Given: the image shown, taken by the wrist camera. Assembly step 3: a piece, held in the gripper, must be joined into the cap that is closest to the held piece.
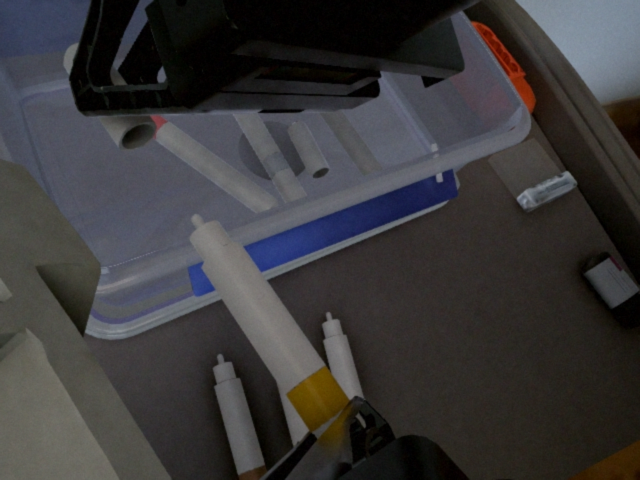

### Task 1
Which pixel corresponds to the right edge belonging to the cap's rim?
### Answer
(153, 127)
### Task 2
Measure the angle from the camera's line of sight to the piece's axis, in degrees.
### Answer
66
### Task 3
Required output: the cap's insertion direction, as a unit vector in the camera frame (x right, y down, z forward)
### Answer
[-0.59, -0.78, 0.23]
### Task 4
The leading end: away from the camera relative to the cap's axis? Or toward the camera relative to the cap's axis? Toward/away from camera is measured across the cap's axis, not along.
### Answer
away
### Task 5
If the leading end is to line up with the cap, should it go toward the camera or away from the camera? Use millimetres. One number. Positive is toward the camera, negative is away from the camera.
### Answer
2.2
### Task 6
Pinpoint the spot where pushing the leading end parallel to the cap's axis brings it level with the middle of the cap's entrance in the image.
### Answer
(140, 139)
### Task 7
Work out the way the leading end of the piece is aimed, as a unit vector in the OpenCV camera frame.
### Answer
[-0.58, -0.78, 0.24]
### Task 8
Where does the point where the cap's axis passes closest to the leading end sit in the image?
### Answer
(191, 213)
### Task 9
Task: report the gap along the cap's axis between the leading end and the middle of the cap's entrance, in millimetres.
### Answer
31.8
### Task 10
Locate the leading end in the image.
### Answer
(193, 215)
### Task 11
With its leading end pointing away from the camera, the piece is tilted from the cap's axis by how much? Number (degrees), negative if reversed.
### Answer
1
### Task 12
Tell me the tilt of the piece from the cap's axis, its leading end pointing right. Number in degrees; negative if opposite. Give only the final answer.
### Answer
1
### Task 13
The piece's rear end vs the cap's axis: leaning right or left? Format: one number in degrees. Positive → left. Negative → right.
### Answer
1
